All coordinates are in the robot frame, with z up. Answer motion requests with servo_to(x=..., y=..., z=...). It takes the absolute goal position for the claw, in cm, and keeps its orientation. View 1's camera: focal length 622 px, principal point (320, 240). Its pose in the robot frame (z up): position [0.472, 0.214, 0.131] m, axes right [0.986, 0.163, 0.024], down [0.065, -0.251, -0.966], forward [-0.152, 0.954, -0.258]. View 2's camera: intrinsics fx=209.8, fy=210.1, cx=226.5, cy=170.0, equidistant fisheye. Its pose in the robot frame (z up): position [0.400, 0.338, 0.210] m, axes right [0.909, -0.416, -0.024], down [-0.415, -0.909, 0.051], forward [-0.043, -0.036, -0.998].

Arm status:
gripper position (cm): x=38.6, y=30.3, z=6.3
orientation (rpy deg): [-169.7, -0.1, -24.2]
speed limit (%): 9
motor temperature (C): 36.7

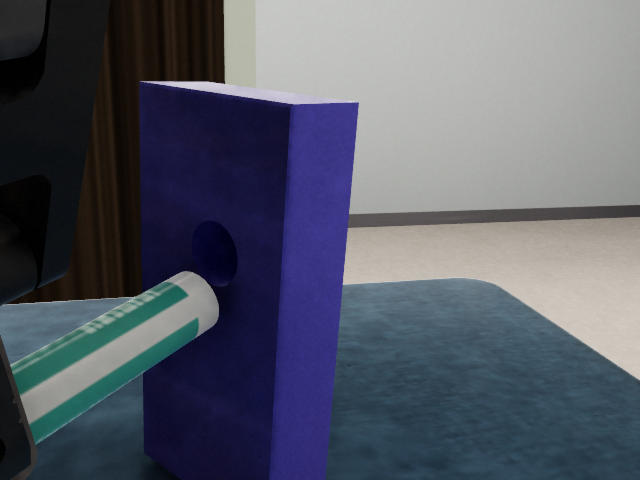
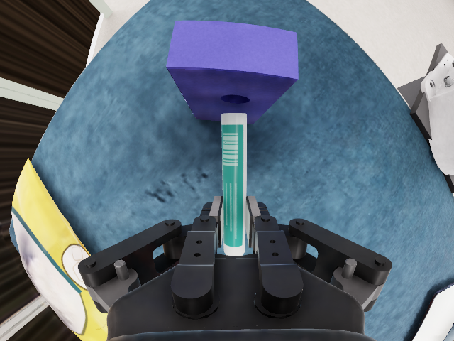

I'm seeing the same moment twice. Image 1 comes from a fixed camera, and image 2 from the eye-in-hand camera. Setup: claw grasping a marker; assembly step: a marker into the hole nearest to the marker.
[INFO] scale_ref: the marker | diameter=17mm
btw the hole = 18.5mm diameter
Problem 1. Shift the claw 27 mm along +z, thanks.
servo_to(x=38.6, y=30.3, z=9.0)
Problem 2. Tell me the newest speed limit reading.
9%
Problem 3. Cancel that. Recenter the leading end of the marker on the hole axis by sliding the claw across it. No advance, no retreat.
servo_to(x=38.6, y=30.3, z=7.5)
